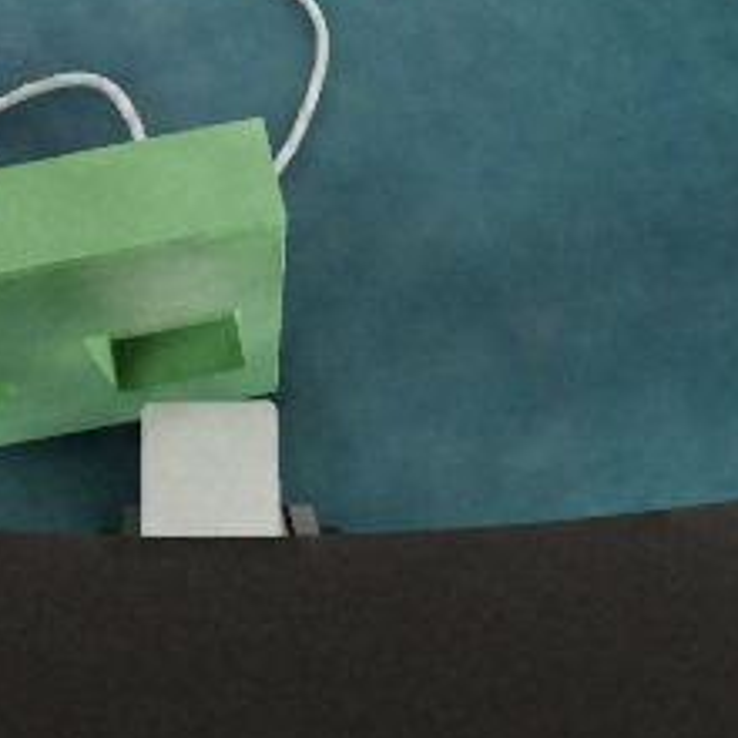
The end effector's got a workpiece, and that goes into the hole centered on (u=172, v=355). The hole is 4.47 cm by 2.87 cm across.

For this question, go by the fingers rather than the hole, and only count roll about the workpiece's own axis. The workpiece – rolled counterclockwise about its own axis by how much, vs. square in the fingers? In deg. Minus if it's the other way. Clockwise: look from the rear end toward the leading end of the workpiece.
+5
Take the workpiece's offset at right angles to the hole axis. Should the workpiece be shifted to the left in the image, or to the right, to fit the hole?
It should be shifted to the left.
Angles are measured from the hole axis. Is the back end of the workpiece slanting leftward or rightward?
It slants leftward.
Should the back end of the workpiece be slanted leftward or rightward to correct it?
It should be slanted rightward.
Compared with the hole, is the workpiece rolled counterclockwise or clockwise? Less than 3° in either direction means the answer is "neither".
neither
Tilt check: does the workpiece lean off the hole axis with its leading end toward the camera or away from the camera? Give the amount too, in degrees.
away, 1°
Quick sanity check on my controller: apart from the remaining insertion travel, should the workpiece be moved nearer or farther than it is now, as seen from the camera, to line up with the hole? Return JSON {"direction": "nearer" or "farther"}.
{"direction": "nearer"}
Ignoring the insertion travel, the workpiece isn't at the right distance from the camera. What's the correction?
Bring it closer to the camera.
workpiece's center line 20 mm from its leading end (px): (216, 511)
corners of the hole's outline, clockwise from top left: (80, 339), (240, 306), (245, 367), (119, 393)
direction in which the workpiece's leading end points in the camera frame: [-0.03, -0.91, 0.42]
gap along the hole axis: 10.2 mm
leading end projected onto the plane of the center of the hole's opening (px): (206, 378)
